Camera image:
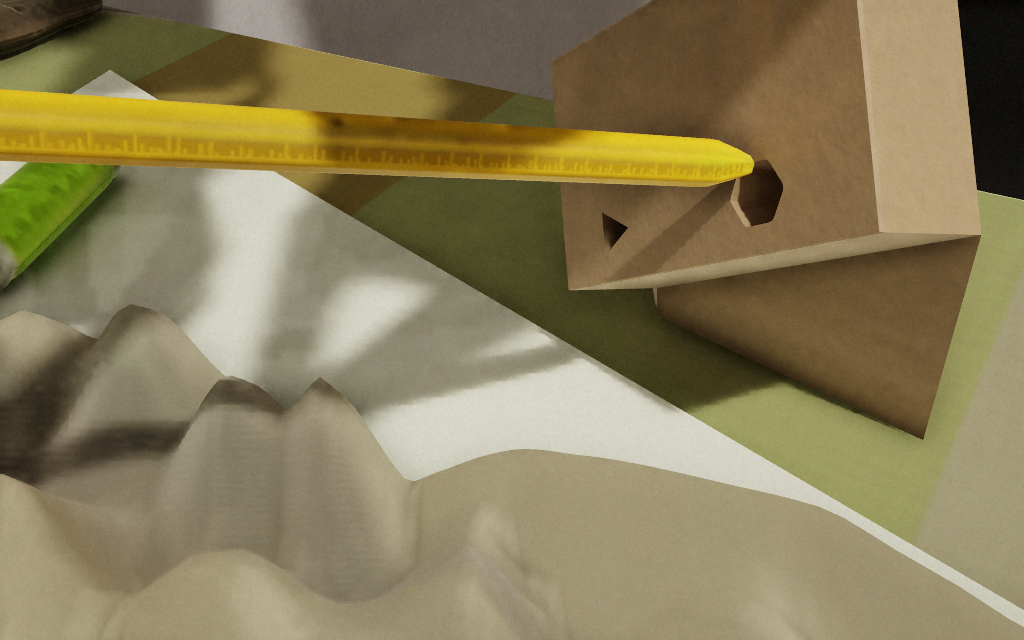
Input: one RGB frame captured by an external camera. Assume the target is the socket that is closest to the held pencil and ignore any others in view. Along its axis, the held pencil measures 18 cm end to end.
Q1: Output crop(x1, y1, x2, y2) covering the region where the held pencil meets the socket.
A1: crop(600, 80, 810, 290)
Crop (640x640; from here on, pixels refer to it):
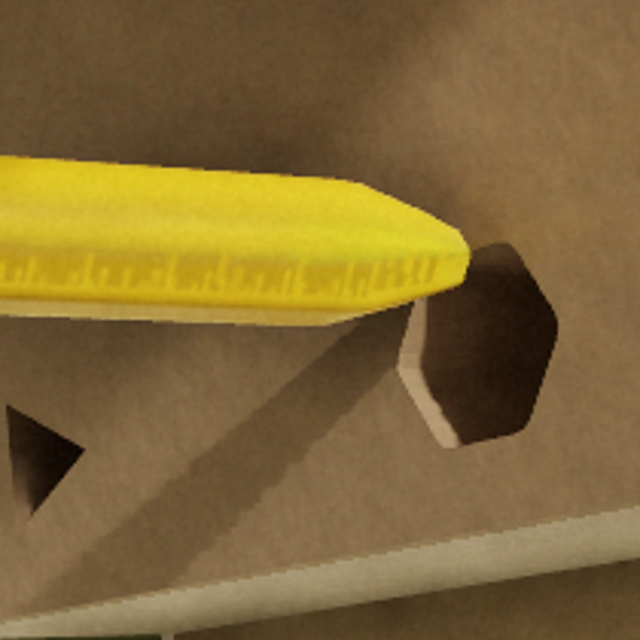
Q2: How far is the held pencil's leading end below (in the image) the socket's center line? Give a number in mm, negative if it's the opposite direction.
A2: -4.4
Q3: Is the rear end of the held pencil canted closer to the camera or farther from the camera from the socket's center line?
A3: farther
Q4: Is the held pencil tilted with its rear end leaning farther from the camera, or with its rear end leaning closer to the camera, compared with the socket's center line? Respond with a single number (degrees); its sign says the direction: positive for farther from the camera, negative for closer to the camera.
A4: +6
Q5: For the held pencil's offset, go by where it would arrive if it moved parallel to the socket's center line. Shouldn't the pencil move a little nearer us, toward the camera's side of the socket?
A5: Yes
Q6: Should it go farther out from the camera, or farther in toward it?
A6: Farther in toward the camera, 1.4 mm.
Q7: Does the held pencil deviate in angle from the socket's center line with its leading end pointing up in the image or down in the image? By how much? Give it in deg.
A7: up, 1°
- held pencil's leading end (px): (453, 260)
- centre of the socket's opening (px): (475, 346)
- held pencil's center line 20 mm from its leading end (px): (149, 244)
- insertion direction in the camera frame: [0.84, -0.04, 0.53]
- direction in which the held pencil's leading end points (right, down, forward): [0.90, -0.04, 0.44]
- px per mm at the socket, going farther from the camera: 14.4
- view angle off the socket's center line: 41°
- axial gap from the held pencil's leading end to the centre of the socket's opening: 0.9 mm
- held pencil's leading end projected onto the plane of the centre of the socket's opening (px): (465, 261)
